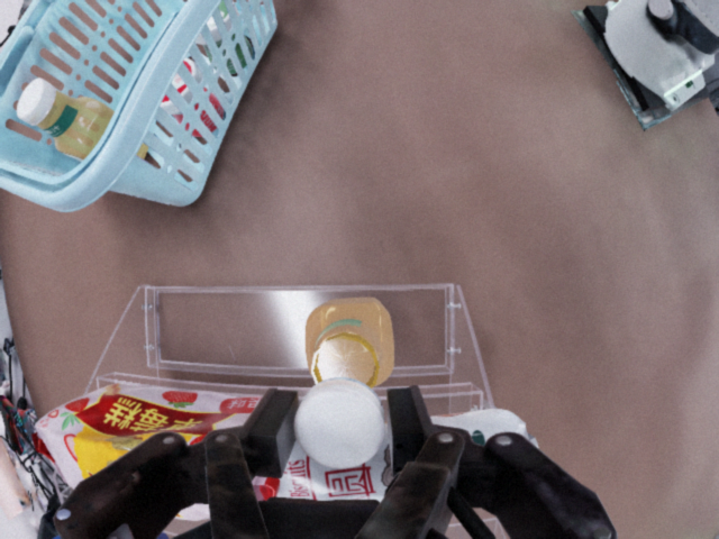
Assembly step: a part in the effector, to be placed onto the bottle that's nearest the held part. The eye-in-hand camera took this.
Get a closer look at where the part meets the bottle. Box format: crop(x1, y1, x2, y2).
crop(270, 300, 470, 500)
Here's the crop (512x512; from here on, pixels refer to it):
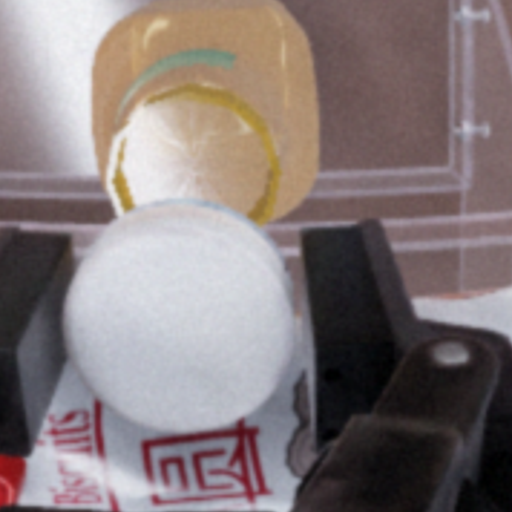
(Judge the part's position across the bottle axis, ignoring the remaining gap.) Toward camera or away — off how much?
19.9 mm away from the camera.
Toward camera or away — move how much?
19.9 mm toward the camera.
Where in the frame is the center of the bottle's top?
(192, 178)
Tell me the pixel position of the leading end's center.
(184, 300)
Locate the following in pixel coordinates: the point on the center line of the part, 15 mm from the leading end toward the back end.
(178, 331)
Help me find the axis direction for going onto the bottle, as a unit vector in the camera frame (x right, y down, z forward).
[0.01, 0.05, 1.00]
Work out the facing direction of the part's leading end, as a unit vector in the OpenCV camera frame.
[0.02, 0.06, 1.00]
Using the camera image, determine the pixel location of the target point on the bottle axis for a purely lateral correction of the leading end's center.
(189, 194)
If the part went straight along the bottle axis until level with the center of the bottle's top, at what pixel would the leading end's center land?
(188, 277)
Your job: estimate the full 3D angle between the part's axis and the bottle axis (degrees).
1°
